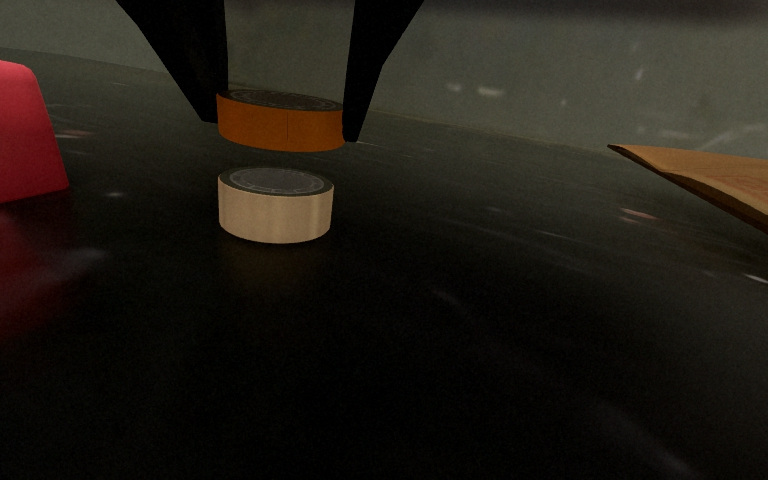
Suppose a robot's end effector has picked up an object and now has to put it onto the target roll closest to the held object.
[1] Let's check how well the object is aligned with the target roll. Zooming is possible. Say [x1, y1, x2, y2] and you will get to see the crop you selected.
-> [150, 30, 370, 250]
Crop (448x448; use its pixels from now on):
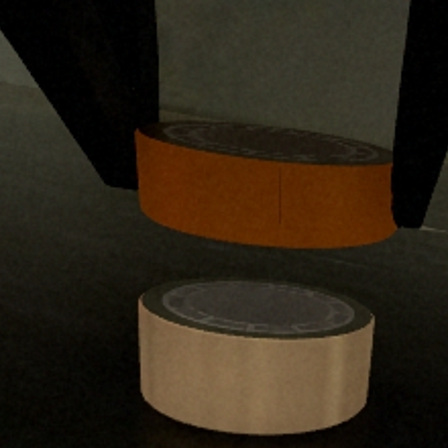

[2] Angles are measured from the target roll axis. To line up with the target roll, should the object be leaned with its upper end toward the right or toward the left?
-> Its upper end should be leaned toward the right.

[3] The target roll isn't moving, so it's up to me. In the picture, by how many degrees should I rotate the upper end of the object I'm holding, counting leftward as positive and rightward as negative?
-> -2°

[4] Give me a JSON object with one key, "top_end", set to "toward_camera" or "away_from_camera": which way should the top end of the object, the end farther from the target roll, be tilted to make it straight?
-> {"top_end": "away_from_camera"}

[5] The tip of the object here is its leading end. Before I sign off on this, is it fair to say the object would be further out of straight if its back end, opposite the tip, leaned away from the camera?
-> No

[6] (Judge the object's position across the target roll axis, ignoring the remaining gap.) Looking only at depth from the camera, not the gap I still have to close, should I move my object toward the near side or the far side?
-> Toward the far side.

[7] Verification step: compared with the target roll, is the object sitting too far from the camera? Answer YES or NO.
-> NO

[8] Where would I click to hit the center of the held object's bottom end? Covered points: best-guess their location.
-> (274,215)

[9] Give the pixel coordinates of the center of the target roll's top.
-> (261,304)

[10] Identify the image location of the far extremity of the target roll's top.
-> (263,278)

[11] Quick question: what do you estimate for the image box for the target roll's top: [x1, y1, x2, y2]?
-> [139, 277, 374, 340]

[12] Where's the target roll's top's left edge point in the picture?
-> (138,295)

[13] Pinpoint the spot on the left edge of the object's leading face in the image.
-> (141,204)

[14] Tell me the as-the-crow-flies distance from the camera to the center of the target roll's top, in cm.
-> 14.5 cm

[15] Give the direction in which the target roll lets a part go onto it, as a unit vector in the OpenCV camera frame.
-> [-0.15, 0.91, 0.39]

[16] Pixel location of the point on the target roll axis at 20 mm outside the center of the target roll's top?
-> (265,194)

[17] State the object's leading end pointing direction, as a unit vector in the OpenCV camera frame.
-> [-0.14, 0.88, 0.45]

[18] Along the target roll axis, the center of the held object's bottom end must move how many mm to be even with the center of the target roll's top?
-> 17 mm

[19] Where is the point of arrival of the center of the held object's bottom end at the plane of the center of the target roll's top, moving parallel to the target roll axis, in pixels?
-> (270,310)

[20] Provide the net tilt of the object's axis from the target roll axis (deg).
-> 4
